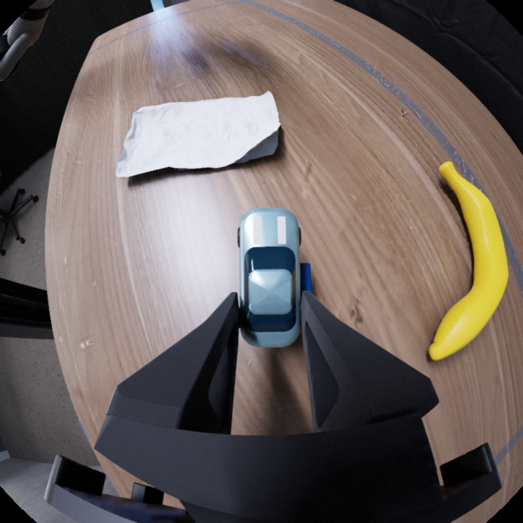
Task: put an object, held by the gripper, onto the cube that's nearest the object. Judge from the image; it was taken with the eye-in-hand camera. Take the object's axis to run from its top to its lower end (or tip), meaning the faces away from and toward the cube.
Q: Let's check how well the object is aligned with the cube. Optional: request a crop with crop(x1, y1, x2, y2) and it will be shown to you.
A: crop(180, 240, 320, 380)
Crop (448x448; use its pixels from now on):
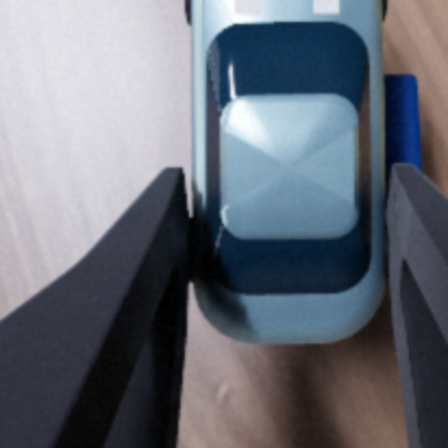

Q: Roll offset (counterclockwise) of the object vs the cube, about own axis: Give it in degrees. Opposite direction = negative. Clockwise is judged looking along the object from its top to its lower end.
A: -1

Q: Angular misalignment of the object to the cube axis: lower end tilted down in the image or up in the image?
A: up

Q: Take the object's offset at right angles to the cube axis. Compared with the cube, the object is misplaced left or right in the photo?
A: Left

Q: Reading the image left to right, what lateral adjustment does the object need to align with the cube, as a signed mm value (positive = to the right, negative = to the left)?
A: +13 mm
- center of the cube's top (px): x=354, y=140
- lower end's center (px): x=286, y=120
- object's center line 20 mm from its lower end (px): x=289, y=118
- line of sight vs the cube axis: 11 degrees
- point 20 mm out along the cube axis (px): x=365, y=118

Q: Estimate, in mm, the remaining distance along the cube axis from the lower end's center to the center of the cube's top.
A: Can't tell exactly from nearly end-on: about 6 to 21 mm. A look from the side would help.
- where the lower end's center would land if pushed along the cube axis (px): x=286, y=133
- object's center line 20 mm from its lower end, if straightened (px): x=287, y=93
